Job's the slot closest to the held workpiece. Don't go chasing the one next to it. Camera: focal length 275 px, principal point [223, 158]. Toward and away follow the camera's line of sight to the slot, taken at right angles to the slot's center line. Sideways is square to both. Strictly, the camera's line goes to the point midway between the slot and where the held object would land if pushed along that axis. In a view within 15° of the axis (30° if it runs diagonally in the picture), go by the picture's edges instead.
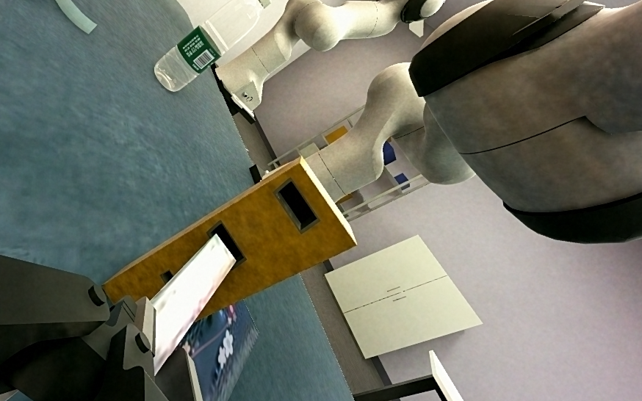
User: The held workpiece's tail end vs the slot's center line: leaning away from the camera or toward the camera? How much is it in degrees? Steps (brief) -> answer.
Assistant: Leading end at [222, 248]
50 mm back along its center line: [163, 321]
If it were straight, that would be at [186, 304]
The difference has a component of 35.1 px away from the camera
At about 1.9 px/mm, that's 35.1 / 1.9 = 18.5 mm
Its tail end leans asin(18.5 / 50) = 22° that way, so its leading end points toward the camera
Final answer: away, 22 deg

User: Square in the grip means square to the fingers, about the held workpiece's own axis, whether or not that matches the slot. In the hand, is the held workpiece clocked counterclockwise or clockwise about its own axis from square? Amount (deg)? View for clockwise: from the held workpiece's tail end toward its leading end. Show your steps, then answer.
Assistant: Across its leading end, its midline runs from [212, 234] to [232, 262]
Square in the fingers, that would run from [213, 234] to [232, 262]
So it's rolled about 1° counterclockwise
Final answer: counterclockwise, 1 deg

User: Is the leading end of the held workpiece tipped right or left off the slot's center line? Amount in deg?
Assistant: right, 5 deg

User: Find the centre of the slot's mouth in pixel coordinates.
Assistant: [225, 245]

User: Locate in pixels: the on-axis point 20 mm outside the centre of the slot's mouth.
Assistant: [215, 262]

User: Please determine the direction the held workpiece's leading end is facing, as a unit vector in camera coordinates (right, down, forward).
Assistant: [0.52, -0.39, 0.76]

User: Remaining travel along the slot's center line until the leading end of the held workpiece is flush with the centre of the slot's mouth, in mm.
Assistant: 5.1 mm

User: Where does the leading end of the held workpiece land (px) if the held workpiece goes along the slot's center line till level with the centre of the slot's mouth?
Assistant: [225, 244]

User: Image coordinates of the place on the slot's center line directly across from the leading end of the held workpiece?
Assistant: [223, 249]
